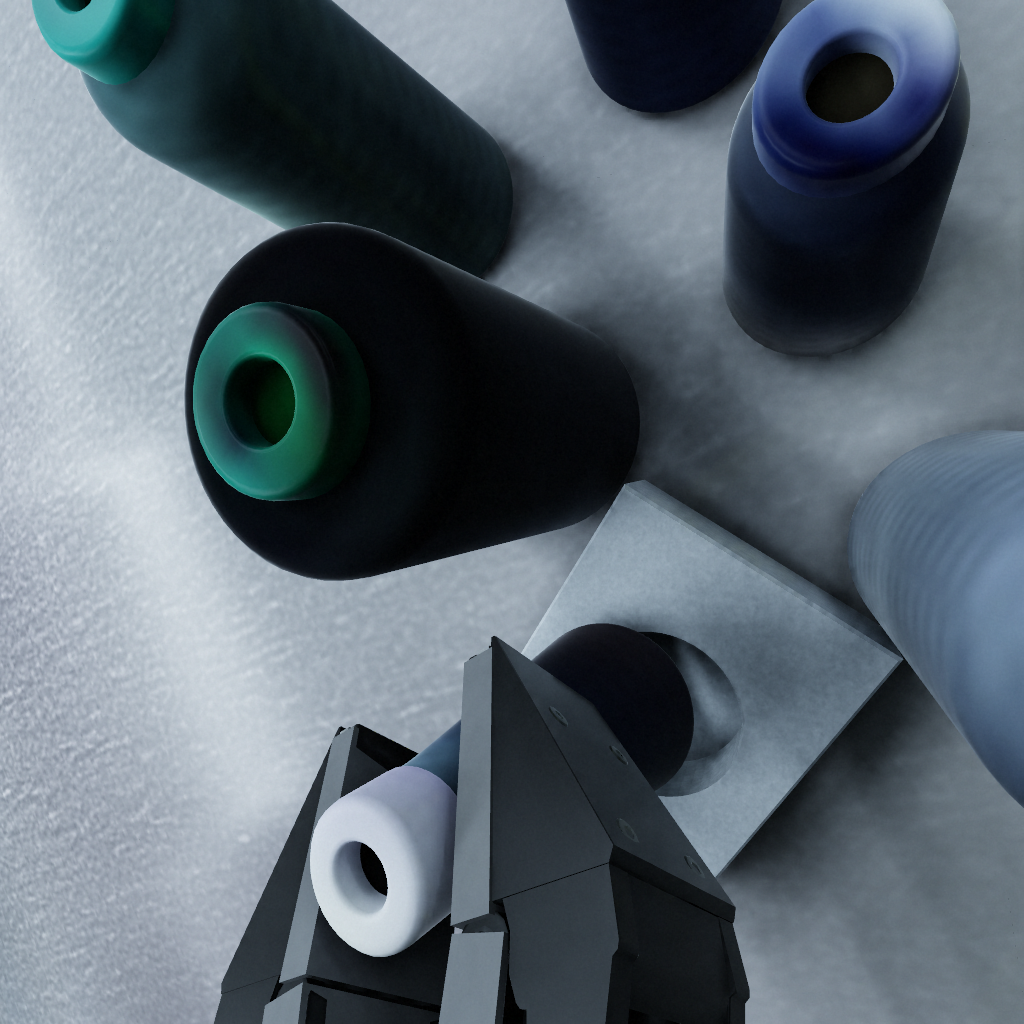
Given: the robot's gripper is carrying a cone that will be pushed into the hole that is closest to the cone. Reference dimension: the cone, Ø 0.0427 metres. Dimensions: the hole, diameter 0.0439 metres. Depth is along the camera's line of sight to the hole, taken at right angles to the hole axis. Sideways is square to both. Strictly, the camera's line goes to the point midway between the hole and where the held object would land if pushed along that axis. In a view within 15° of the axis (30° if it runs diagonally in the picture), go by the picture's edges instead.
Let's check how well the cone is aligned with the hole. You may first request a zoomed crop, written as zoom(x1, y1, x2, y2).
zoom(330, 434, 920, 1024)
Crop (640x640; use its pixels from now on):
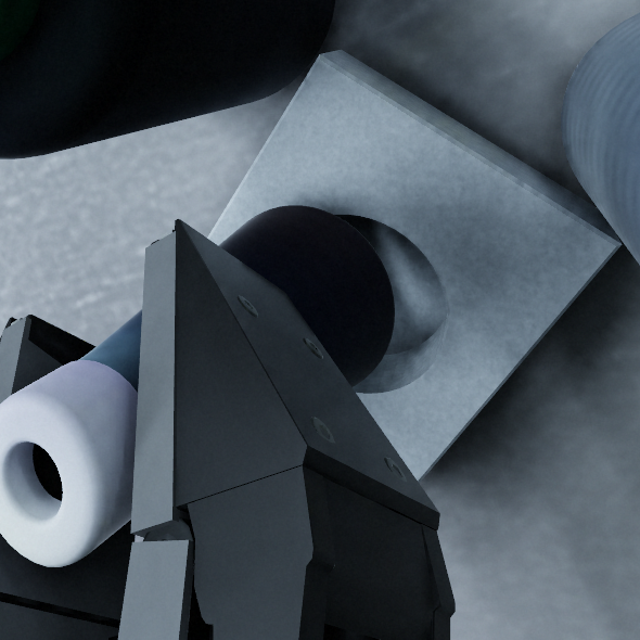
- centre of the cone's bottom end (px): [305, 295]
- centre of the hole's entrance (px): [350, 304]
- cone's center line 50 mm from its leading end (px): [200, 366]
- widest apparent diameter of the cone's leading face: 191 px
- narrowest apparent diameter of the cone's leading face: 162 px
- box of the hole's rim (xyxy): [263, 214, 448, 393]
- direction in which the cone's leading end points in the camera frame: [0.50, 0.03, 0.87]
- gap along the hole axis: 7.1 mm
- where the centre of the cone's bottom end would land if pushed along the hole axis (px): [312, 284]

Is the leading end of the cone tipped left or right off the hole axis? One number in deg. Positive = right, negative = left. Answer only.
8

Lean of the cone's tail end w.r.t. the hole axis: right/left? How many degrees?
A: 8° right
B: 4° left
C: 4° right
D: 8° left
D

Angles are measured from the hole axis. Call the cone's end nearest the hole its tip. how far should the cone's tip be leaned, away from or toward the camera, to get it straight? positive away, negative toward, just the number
-3°
